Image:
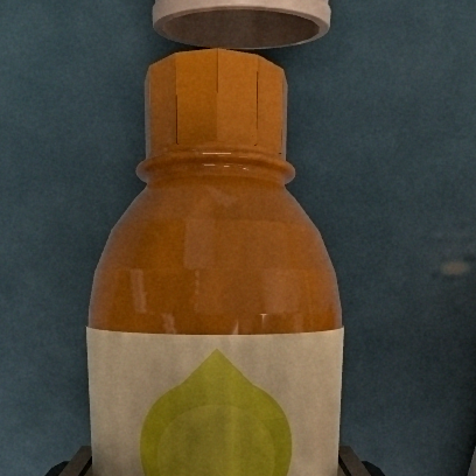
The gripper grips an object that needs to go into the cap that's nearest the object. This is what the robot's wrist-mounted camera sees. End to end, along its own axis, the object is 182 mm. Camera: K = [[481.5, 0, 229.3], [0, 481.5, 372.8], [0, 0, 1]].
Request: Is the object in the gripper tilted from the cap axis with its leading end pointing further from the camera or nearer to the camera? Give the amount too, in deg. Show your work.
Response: If it were straight, the object would be seen about 83° from end-on
It's seen about 69° from end-on
Its rear end leans 83 - 69 = 14° nearer to the camera, so its leading end points further from the camera
So: further, 14 degrees
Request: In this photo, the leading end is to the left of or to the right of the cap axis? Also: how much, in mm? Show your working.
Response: Leading end at [216, 83], cap at [240, 31]
Gap along the axis ≈ 10.6 mm
Pushed straight in, it lands at [216, 32]
Its miss has a component of 24.7 px to the left
Scale that way ≈ 4.19 px/mm
Offset = 24.7 / 4.19 = 5.9 mm
So: left, 5.9 mm
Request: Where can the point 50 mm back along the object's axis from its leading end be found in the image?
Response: [216, 287]
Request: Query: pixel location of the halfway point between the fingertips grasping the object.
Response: [216, 474]
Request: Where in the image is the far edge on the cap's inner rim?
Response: [239, 47]
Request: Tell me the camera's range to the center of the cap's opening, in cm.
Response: 14.0 cm
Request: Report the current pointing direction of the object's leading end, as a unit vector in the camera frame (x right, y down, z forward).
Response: [0.00, -0.99, -0.17]
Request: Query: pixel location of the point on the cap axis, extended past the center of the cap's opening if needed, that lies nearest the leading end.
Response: [240, 83]
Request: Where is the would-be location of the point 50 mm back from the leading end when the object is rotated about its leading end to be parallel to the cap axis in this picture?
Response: [216, 282]
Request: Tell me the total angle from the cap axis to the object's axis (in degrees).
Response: 14 degrees
